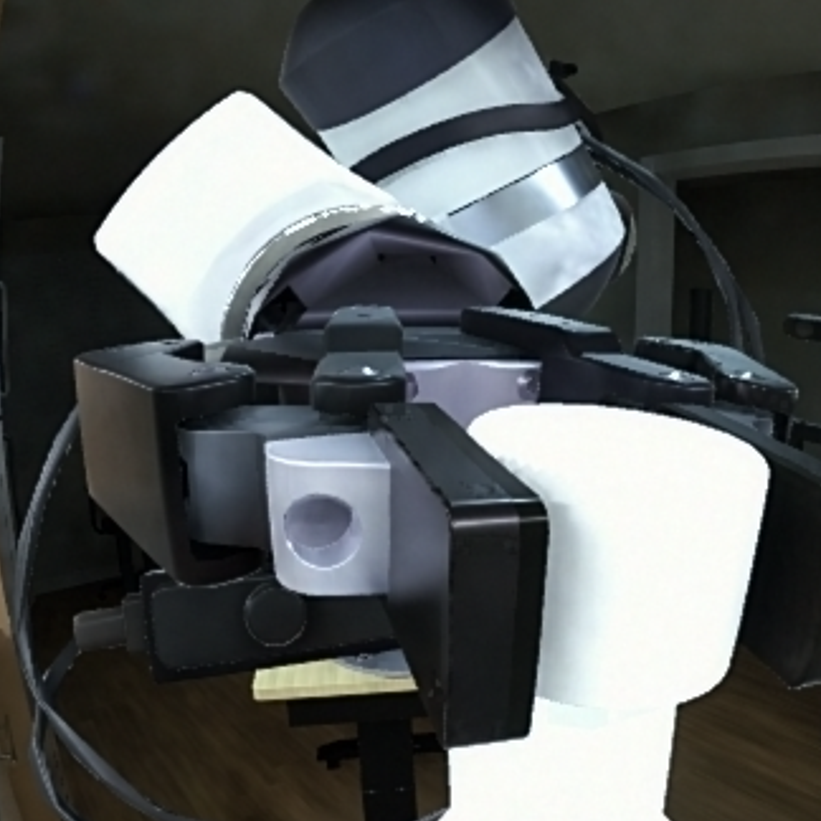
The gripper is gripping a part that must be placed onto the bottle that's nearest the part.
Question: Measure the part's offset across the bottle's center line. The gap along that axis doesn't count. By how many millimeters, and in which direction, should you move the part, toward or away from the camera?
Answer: 2 mm toward the camera
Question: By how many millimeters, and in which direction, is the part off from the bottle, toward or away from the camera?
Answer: 2 mm away from the camera
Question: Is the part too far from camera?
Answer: Yes
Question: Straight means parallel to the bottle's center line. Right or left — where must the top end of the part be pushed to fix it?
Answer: It must be pushed to the left.
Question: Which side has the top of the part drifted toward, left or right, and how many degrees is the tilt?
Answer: Right, 4°
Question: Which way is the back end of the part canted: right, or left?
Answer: It's canted right.
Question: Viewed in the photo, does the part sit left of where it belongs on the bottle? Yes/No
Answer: No
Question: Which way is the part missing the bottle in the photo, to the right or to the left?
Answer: It's missing it to the right.
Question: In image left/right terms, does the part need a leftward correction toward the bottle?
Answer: Yes
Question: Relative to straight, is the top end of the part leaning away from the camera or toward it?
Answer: It leans 8 degrees toward the camera.
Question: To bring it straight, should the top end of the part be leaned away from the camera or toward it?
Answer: Lean it 8 degrees away from the camera.
